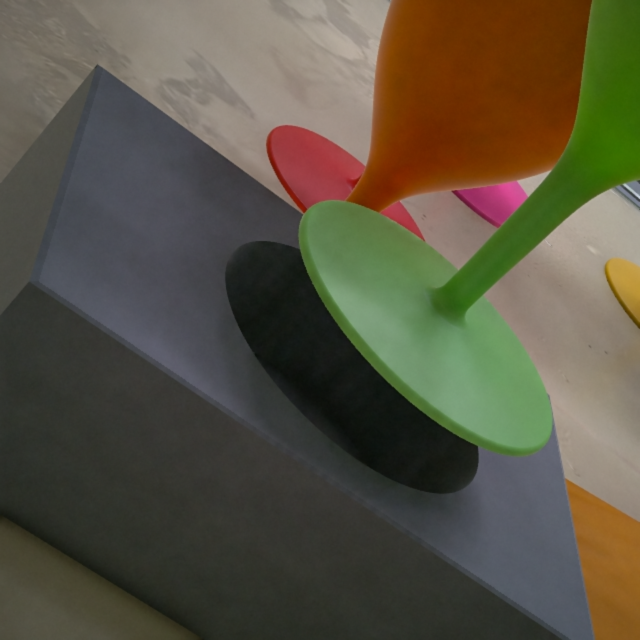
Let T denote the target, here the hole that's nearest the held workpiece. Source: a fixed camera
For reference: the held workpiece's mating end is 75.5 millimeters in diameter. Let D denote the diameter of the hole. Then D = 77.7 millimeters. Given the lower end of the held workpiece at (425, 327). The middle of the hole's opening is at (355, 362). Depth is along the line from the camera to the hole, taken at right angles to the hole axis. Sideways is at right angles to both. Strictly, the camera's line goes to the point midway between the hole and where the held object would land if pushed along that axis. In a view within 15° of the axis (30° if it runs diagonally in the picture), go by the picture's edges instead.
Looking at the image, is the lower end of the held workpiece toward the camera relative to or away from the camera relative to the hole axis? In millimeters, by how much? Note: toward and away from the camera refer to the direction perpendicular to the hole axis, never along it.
toward, 5.9 mm
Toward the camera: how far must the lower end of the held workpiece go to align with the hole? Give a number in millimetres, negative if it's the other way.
-5.9
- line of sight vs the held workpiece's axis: 68 degrees
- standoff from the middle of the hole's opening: 21.1 mm
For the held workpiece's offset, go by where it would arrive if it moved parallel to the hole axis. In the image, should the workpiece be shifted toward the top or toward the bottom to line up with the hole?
Toward the top
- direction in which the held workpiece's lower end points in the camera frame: [-0.64, 0.65, 0.41]
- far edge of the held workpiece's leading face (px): (464, 286)
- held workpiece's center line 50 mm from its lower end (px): (579, 175)
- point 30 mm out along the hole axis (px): (440, 277)
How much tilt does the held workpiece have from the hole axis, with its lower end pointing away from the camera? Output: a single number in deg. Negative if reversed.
0
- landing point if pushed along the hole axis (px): (365, 386)
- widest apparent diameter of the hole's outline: 331 px
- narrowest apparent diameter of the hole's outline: 135 px
